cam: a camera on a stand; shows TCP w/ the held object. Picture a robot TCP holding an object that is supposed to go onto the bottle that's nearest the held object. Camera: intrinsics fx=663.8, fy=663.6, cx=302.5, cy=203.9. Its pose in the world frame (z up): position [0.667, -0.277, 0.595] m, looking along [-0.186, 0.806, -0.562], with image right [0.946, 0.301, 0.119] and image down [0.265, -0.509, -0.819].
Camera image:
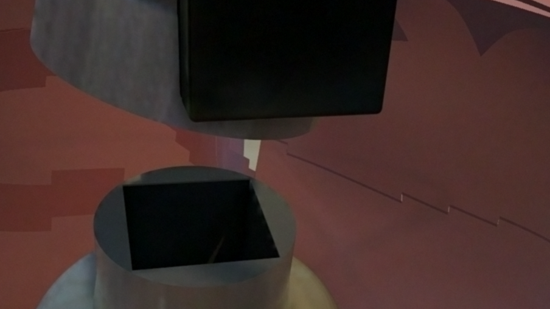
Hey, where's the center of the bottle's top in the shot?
(197, 218)
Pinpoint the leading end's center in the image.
(183, 71)
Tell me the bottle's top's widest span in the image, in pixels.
204 px
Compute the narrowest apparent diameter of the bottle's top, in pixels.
120 px
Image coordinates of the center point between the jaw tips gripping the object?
(239, 60)
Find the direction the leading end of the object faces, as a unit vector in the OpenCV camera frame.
[-0.32, 0.84, 0.43]
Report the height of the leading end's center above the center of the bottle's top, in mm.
23.1 mm
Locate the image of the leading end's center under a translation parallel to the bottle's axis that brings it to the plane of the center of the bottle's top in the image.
(181, 210)
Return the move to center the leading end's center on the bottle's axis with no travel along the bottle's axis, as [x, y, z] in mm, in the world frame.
[3.0, -0.7, 0.0]
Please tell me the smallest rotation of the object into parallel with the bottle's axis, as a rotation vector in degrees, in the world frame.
[10, -9, 0]
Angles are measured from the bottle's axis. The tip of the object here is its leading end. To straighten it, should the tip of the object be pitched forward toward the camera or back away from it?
The tip should be pitched back away from the camera.
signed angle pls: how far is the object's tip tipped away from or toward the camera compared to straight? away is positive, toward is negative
-6°
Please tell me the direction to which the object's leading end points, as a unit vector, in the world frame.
[-0.16, -0.18, -0.97]
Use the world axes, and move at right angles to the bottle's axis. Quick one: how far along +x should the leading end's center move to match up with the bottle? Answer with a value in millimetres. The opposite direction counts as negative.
3.0
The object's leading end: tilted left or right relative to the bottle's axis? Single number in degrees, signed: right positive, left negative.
-13
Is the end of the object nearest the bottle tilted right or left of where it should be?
left
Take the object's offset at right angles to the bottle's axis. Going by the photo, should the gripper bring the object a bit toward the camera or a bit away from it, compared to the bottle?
A bit toward the camera, 1.9 mm.
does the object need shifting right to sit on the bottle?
yes
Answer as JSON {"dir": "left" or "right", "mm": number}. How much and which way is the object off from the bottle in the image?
{"dir": "left", "mm": 2.5}
